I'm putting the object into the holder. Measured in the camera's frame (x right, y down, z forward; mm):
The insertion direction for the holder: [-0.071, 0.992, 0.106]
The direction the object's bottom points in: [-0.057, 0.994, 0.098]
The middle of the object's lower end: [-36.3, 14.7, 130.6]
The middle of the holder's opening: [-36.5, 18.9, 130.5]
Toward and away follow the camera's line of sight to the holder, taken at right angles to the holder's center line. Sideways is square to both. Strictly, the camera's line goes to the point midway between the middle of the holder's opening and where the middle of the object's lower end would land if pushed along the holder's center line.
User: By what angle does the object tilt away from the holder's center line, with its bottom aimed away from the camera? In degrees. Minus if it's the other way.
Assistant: -1

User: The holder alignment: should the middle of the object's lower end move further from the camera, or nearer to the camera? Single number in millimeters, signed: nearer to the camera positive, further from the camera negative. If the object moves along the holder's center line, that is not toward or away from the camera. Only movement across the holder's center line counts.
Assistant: +0.6

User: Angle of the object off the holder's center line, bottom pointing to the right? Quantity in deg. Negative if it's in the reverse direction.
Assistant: +1
